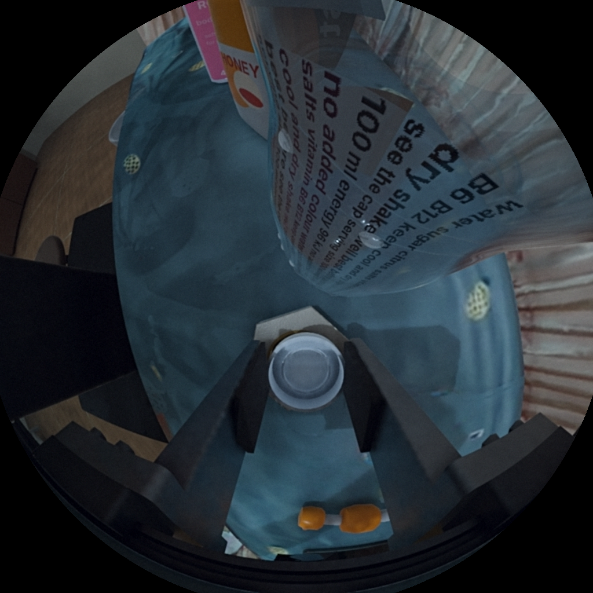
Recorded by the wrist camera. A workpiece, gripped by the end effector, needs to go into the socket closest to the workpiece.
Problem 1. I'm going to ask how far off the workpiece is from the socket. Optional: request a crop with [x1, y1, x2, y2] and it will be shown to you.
[260, 260, 410, 410]
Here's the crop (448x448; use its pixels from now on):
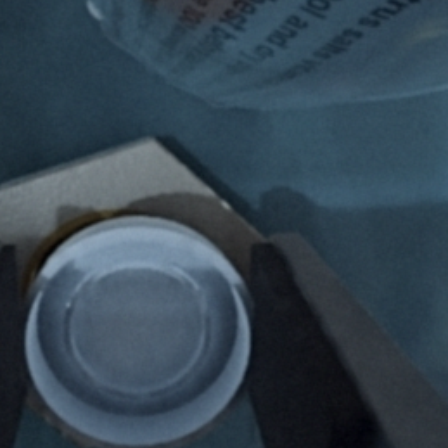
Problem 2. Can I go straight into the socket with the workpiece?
Not yet. Shift the workpiece 3.0 mm left and 5.8 mm down in the image. Then push it straight in.
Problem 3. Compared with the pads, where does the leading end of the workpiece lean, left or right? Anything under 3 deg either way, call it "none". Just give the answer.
none
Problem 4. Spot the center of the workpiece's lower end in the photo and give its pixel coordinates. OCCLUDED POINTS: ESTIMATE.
[137, 322]
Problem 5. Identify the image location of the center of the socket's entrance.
[117, 305]
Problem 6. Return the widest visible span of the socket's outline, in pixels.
180
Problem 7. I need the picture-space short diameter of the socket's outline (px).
169
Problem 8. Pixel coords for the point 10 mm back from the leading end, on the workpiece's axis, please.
[137, 342]
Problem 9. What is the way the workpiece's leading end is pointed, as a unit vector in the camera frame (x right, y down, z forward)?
[0.03, 0.04, 1.00]
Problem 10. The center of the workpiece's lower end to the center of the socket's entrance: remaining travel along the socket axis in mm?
29.7 mm
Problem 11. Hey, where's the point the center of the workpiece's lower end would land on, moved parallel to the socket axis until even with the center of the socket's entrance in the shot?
[132, 278]
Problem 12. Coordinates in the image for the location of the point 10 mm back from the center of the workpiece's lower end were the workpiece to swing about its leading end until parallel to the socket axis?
[139, 343]
